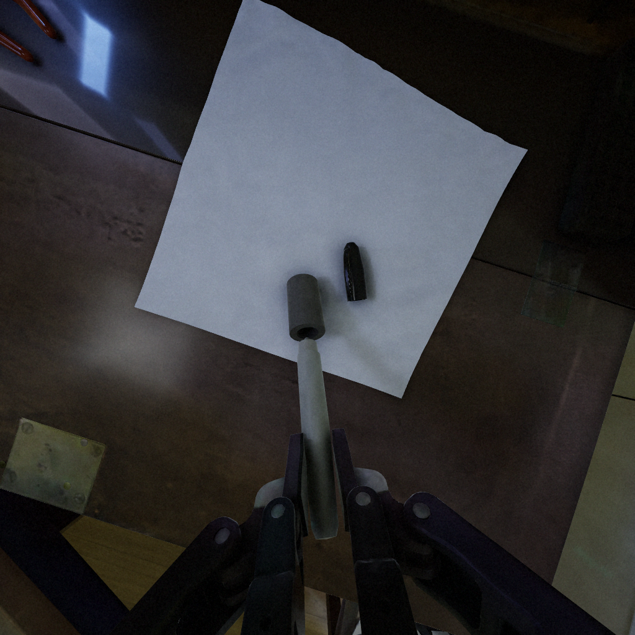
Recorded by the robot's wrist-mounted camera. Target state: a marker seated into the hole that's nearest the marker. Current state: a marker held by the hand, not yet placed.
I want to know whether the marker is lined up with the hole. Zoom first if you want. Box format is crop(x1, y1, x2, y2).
crop(230, 310, 350, 430)
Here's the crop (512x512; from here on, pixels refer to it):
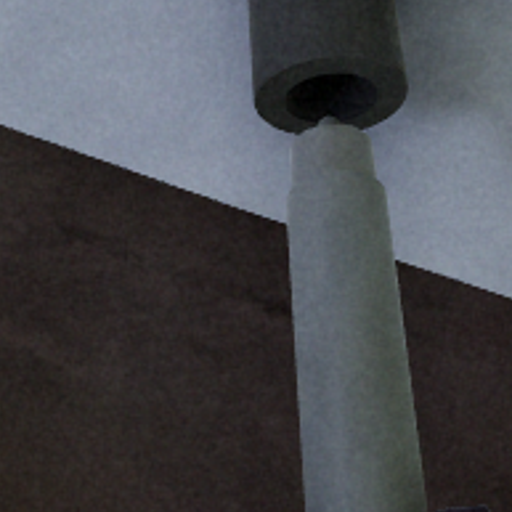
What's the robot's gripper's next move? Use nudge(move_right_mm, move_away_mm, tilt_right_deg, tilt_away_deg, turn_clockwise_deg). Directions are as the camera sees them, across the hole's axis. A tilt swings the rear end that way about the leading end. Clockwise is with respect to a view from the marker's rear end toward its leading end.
nudge(0.9, 3.7, 0, 8, 0)
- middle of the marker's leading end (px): [328, 118]
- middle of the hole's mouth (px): [331, 98]
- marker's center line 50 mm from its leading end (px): [355, 407]
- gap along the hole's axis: 6.0 mm
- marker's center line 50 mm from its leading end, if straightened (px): [360, 422]
